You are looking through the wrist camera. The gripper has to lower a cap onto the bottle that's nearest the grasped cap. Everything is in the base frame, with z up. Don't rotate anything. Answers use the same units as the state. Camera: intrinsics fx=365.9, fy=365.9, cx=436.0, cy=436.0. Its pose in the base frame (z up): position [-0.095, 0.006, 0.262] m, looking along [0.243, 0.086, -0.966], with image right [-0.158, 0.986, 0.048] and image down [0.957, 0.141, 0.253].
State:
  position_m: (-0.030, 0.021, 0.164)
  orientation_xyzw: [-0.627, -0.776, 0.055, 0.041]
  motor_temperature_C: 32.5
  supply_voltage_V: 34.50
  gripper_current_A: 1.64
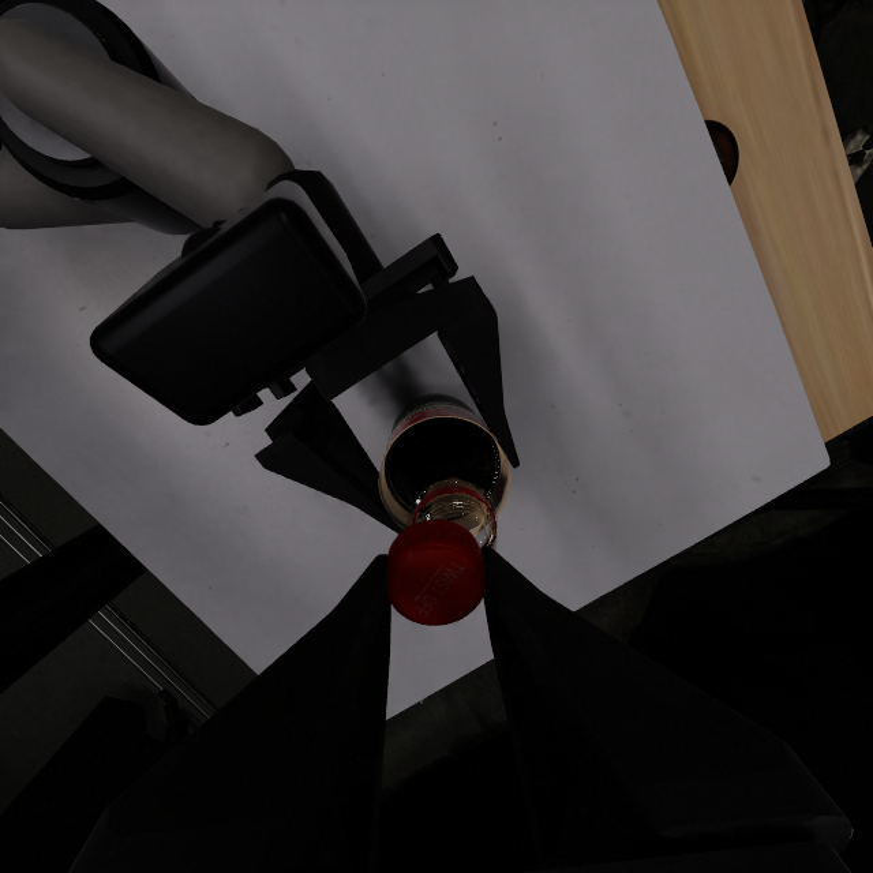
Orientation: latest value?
[-0.627, -0.776, 0.055, 0.041]
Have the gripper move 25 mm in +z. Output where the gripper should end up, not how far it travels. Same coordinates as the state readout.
(-0.030, 0.021, 0.189)
